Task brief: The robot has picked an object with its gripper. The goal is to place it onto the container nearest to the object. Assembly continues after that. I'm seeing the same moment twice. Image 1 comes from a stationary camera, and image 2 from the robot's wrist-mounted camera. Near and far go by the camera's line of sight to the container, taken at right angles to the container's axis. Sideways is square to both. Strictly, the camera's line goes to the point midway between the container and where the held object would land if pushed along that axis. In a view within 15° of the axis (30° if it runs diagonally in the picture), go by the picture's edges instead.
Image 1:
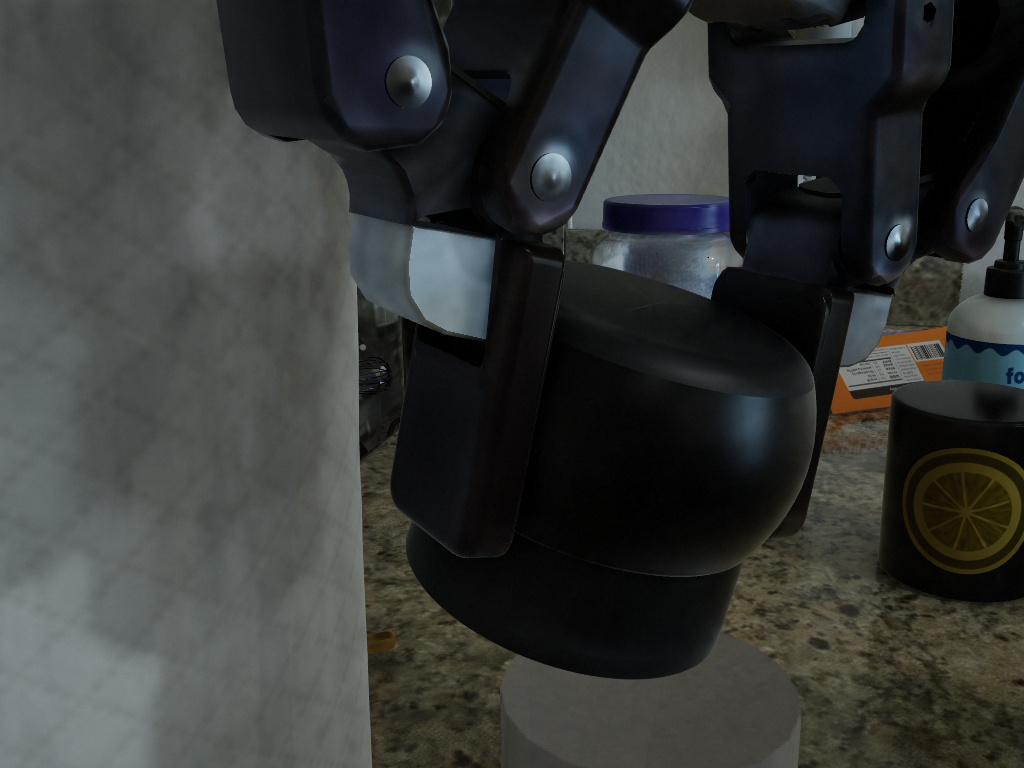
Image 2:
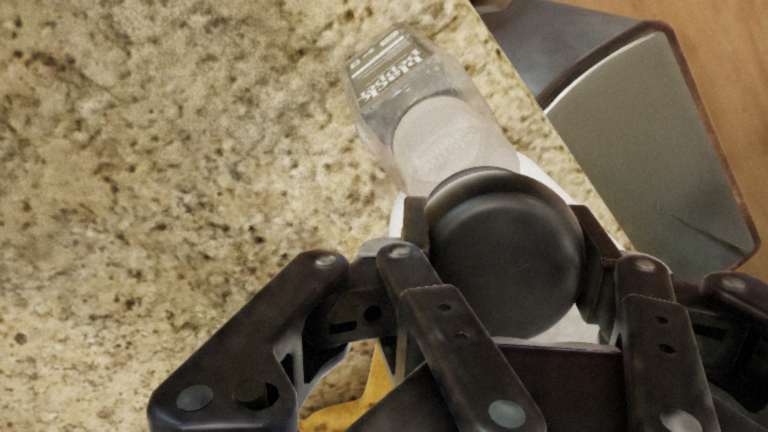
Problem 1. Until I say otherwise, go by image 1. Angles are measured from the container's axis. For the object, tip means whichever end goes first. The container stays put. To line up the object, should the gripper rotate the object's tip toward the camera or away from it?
Rotate the tip 2° toward the camera.
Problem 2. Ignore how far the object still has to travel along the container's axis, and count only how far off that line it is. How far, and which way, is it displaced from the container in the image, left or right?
12.6 mm left
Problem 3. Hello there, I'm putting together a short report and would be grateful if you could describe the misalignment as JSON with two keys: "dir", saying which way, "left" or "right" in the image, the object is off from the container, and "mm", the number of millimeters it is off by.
{"dir": "left", "mm": 12.6}
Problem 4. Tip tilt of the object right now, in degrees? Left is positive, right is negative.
+17°
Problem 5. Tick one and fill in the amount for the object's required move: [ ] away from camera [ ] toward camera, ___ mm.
Toward camera, 8.7 mm
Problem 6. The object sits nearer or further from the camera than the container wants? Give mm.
Further, 8.7 mm.
